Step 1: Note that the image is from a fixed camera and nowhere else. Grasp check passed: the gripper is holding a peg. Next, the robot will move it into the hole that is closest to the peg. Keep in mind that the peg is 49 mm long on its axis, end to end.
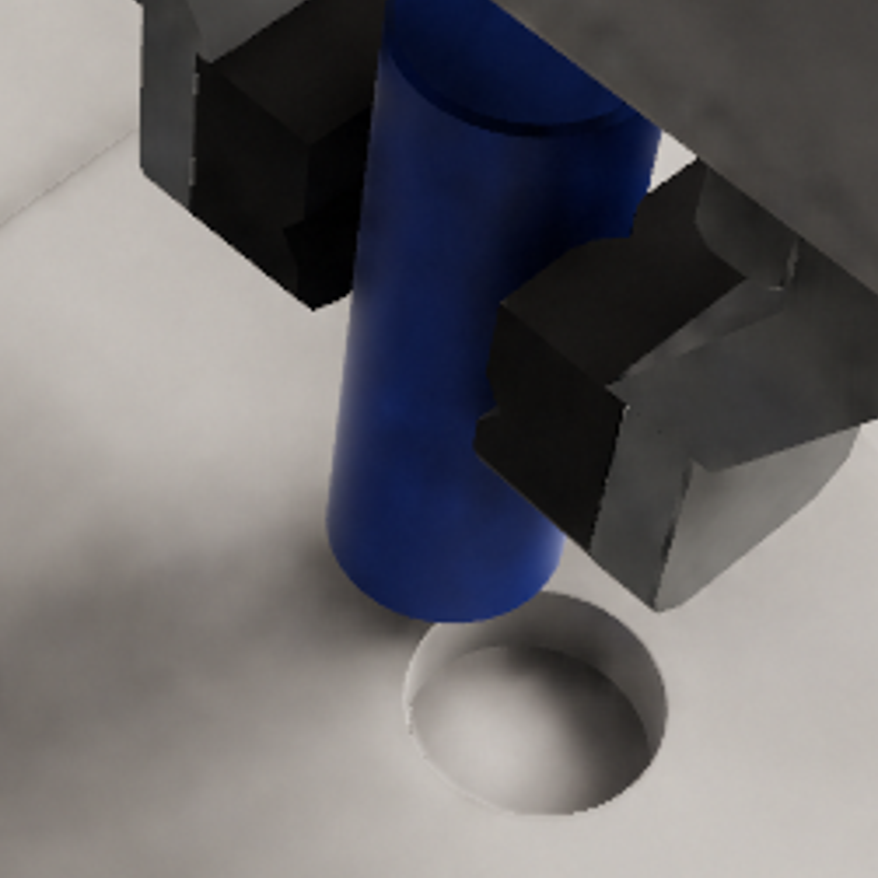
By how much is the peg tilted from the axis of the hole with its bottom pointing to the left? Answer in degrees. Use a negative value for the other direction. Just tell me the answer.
0.8

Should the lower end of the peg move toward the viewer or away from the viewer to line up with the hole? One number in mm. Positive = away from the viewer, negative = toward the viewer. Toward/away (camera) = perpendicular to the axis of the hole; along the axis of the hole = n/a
-9.3

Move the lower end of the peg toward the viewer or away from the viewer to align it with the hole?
toward

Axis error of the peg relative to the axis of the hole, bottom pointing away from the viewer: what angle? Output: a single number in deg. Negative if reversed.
-1.9

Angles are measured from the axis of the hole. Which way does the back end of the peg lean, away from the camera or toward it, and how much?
Away from the camera, 1.9 degrees.

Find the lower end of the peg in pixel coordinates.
[444, 527]

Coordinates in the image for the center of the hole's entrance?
[535, 699]

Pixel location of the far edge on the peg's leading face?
[462, 433]

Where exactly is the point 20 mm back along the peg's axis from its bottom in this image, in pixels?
[476, 347]

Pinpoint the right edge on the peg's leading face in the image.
[563, 548]

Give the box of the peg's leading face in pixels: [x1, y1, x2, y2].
[325, 431, 564, 627]

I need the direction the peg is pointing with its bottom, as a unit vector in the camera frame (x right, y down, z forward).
[0.04, 0.54, 0.84]

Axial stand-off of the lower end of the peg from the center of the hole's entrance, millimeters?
4.7 mm

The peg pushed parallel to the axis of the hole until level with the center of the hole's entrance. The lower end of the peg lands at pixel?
[439, 563]

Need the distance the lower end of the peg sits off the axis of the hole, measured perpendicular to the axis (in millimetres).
12.3
